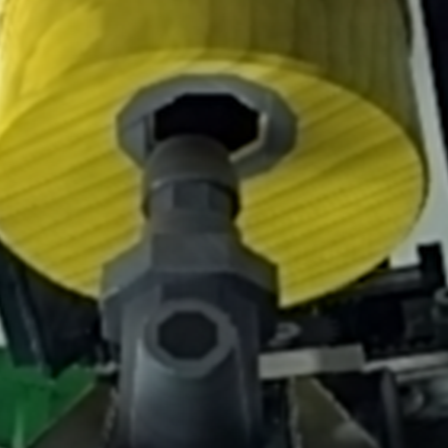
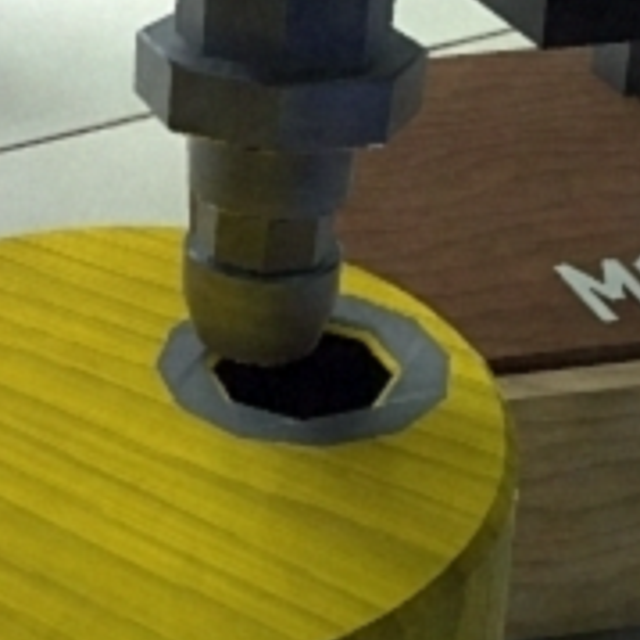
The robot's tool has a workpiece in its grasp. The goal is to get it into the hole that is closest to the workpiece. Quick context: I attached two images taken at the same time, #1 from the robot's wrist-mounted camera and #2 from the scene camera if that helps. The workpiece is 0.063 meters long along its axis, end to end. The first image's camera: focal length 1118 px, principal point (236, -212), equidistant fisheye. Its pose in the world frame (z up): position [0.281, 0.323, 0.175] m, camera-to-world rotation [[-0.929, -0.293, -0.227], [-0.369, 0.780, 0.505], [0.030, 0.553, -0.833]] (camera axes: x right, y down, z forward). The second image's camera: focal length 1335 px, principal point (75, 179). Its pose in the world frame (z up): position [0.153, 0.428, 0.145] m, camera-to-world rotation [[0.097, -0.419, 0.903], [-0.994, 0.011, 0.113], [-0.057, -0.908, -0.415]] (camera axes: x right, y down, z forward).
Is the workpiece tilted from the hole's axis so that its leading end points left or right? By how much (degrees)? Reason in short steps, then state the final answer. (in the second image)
Leading end at (255, 335)
20 mm back along its center line: (276, 91)
If it were straight, that would be at (255, 94)
The difference has a component of 21.2 px right
At about 14.07 px/mm, that's 21.2 / 14.07 = 1.5 mm
Its back end leans asin(1.5 / 20) = 4° that way, so its leading end points left
=> 4° left
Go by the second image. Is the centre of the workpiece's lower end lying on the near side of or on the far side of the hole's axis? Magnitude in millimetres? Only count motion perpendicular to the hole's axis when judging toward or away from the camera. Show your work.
The second image: leading end at (255, 335), hole at (302, 360)
The first image: leading end at (190, 159), hole at (206, 132)
Let g be the gap along the axis, d the offset away from the second image's camera, and s the offset to the right in the second image
s ≈ -3.6 mm
In the second image it looks 1.8 mm out along the axis: 0.84 g + 0.54 d + 0.01 s = 1.8
In the first image it looks -2.0 mm across the axis (right is positive): -0.92 d + 0.4 s = -2.0
Solving: g = 1.8 mm, d = 0.6 mm
=> 0.6 mm to the far side
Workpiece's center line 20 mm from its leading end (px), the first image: (190, 291)
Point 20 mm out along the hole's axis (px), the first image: (208, 271)
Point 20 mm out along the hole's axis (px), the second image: (305, 121)
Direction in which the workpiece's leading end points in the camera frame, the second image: [-0.02, 0.92, 0.39]
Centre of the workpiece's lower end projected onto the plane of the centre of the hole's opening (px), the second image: (255, 355)
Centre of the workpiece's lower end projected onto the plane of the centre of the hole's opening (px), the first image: (190, 147)
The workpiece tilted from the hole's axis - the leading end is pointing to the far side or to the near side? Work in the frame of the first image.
Far side
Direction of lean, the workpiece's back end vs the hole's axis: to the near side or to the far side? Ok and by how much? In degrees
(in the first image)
5° to the near side
